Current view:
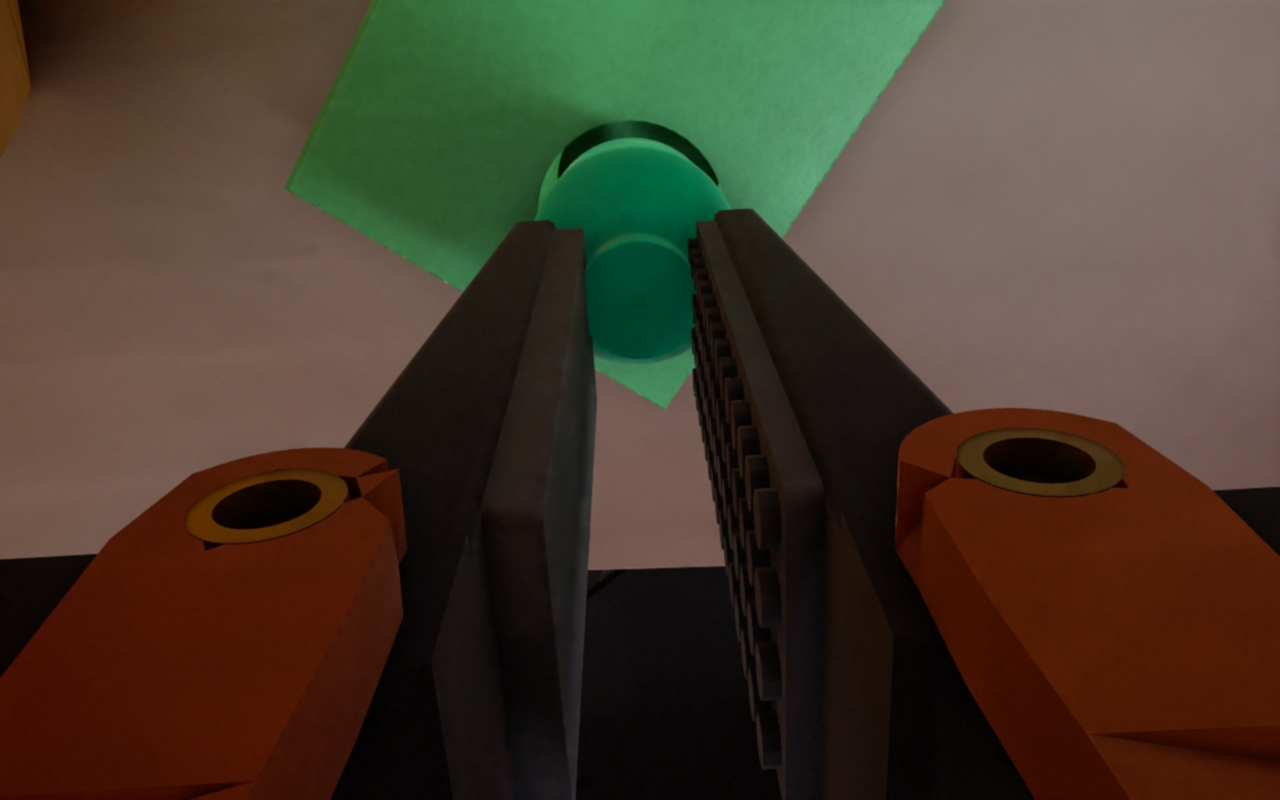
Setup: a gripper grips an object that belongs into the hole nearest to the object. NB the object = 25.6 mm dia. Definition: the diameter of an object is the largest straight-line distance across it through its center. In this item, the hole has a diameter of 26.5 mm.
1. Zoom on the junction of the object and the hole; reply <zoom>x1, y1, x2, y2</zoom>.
<zoom>440, 0, 800, 360</zoom>
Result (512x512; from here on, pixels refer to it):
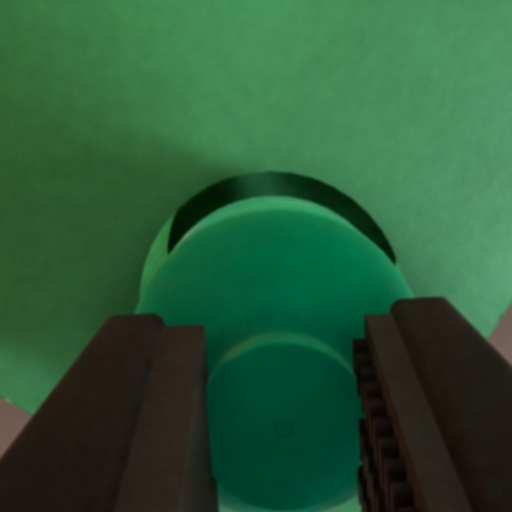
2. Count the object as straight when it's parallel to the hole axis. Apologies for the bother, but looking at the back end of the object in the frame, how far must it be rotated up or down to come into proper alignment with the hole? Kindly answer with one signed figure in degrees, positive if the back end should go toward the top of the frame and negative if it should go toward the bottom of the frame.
-2°
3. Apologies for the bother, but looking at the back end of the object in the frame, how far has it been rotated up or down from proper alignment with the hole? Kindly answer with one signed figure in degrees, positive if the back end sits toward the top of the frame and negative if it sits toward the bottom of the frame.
+2°
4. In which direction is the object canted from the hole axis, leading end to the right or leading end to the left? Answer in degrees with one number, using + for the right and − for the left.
-4
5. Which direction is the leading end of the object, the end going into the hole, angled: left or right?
left
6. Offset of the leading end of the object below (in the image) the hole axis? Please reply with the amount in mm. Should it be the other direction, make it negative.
+0.5
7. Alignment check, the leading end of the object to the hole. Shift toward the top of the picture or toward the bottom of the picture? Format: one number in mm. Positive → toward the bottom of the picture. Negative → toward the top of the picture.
-0.5
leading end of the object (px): (273, 317)
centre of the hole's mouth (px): (271, 307)
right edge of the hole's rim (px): (404, 308)
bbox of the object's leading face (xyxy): [153, 194, 393, 433]
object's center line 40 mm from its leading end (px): (283, 426)
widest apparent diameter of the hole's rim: 266 px
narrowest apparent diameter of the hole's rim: 261 px
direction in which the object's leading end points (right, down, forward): [-0.03, -0.36, 0.93]
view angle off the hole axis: 13 degrees
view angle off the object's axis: 11 degrees
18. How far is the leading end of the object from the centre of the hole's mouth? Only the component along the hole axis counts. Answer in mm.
Hard to tell when looking along the axis: about 0 to 5 mm. A look from the side would settle it.
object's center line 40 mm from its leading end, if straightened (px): (249, 441)
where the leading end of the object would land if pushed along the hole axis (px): (274, 312)
